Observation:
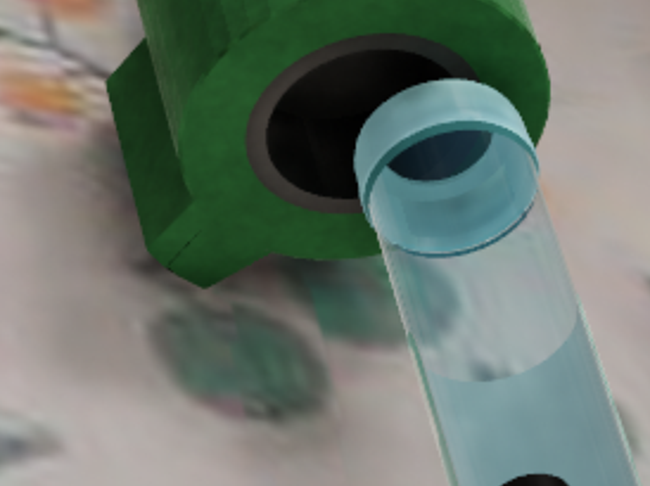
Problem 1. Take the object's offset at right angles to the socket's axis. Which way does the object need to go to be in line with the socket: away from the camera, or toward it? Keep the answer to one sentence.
It needs to go toward the camera.

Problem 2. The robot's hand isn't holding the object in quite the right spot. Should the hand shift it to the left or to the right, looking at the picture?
It should shift it to the left.
